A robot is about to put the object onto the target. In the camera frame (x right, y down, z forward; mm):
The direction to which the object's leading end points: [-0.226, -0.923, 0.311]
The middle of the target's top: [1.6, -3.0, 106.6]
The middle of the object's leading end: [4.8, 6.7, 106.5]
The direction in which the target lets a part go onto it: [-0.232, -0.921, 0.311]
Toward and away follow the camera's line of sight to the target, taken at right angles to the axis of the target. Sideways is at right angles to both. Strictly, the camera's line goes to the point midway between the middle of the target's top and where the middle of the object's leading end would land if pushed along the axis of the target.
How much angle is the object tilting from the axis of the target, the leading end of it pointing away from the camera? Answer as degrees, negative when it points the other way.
0

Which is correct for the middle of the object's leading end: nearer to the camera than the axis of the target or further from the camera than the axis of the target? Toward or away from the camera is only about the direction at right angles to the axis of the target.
Further

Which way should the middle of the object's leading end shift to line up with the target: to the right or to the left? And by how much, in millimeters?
0.6 mm left

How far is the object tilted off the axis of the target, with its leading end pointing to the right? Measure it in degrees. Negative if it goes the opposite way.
0
